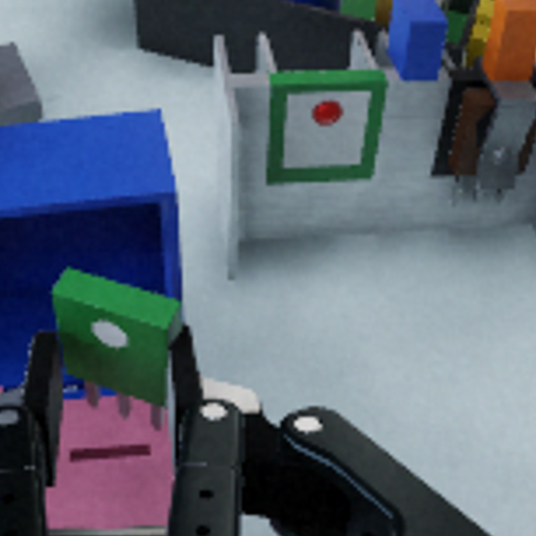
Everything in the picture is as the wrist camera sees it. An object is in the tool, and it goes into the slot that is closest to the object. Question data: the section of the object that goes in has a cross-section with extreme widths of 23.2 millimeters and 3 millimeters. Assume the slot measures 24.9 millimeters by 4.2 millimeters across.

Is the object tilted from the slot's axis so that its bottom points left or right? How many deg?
2° left
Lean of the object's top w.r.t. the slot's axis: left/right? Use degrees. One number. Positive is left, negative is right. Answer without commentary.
-2
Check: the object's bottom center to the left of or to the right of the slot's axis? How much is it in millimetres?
6 mm right
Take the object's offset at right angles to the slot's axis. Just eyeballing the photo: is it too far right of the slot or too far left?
It's too far right.
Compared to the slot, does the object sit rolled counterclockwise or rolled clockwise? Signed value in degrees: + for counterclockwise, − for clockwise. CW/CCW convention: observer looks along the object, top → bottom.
-27
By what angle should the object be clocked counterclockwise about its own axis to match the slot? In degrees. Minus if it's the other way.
27
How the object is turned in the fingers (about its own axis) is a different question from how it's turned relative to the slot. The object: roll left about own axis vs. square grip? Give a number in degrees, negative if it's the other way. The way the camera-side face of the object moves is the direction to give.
26
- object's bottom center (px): (125, 418)
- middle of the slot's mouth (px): (109, 452)
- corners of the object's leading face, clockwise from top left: (93, 403), (161, 428), (159, 433), (90, 408)
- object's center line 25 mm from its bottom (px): (121, 368)
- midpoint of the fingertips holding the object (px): (112, 357)
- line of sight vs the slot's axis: 29°
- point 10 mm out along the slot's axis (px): (106, 436)
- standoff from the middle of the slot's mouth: 16 mm
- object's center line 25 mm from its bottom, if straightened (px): (119, 369)
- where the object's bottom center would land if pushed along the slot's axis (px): (129, 445)
